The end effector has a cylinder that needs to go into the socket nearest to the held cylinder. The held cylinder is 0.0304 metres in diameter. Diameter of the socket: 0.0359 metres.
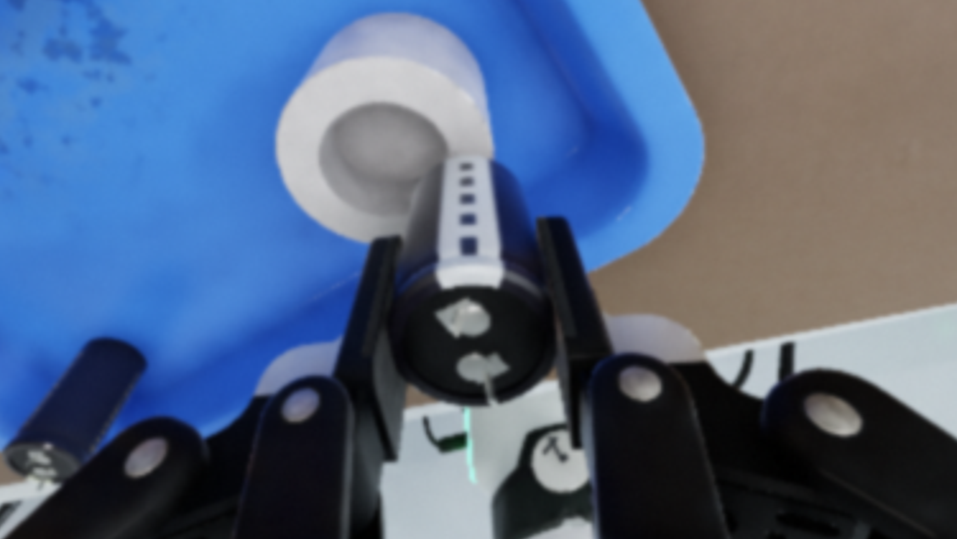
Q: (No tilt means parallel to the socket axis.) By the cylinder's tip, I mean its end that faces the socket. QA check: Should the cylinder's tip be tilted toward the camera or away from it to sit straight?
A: The tip should be tilted 9° toward the camera.
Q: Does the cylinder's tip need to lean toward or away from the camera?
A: It needs to lean toward the camera.
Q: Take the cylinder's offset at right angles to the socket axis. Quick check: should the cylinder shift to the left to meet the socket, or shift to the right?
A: It should shift to the left.
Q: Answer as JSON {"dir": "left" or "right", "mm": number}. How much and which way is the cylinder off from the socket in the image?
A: {"dir": "right", "mm": 23}
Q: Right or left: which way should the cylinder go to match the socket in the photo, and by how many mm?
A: Left, 23 mm
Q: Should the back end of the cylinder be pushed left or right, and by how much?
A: Right, 2°
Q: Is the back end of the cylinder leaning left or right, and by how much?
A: Left, 2°
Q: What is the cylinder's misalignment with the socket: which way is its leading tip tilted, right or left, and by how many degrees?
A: Right, 2 degrees
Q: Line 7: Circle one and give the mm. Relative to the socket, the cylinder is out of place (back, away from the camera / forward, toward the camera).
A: Back, away from the camera, 7 mm
